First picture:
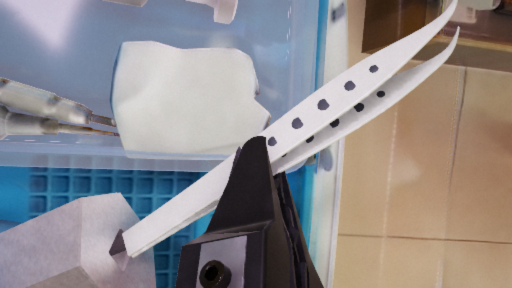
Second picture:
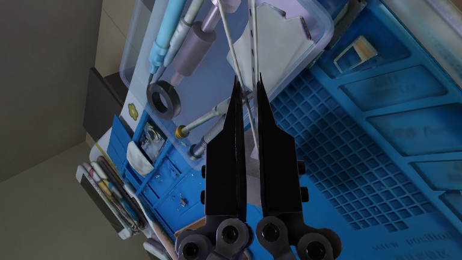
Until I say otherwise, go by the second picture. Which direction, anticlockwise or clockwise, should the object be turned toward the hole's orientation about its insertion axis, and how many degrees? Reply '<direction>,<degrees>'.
clockwise,33
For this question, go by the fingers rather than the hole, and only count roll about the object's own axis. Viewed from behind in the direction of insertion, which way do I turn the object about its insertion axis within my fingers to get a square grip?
Clockwise
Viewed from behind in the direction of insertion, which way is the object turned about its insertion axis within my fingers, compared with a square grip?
Anticlockwise
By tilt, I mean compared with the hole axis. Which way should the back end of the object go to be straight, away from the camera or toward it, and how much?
Toward the camera, 12 degrees.
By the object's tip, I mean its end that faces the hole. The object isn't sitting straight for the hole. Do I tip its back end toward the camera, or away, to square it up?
Toward
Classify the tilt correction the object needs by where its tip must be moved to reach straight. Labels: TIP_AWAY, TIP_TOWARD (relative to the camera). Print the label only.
TIP_AWAY
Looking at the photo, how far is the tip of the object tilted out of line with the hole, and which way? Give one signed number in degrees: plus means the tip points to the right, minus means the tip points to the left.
2°
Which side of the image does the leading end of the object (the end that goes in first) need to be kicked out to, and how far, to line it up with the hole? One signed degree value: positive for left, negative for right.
2°
